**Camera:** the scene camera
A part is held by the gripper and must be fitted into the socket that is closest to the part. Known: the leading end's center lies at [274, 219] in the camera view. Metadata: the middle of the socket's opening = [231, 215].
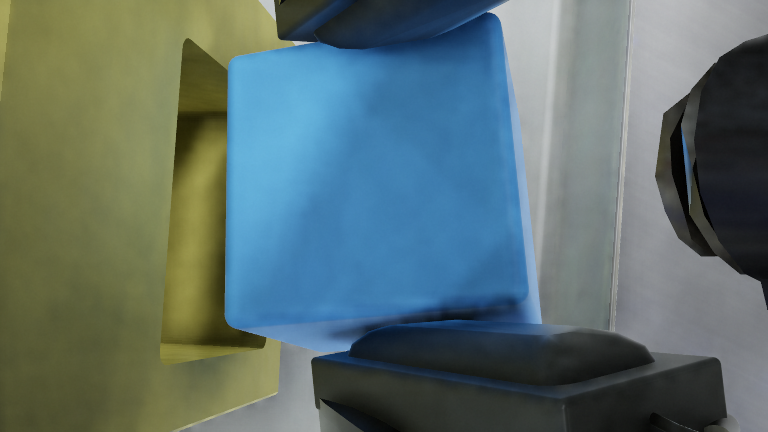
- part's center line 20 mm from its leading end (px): [403, 203]
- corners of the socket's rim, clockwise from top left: [183, 33], [279, 113], [266, 348], [158, 366]
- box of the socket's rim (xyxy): [158, 33, 279, 366]
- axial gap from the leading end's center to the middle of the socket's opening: 6.8 mm
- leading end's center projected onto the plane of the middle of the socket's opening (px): [231, 218]
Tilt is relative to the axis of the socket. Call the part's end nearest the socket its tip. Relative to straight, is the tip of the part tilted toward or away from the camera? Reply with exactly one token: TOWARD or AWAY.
AWAY
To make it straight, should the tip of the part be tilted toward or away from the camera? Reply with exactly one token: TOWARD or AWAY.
TOWARD
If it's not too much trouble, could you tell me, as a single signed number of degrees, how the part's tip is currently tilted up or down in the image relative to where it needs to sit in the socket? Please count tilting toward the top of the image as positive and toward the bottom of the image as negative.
-8°
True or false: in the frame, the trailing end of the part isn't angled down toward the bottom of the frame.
True
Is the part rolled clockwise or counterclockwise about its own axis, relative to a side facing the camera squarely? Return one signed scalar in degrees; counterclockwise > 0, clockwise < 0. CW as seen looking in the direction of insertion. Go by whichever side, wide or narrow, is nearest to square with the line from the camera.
-18
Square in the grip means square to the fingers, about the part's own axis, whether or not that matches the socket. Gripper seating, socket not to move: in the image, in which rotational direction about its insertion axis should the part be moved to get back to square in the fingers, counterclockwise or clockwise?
Counterclockwise
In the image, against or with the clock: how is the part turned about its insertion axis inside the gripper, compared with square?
with the clock
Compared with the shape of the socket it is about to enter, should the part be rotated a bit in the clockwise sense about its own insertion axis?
No
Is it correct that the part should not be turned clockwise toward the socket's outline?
Yes
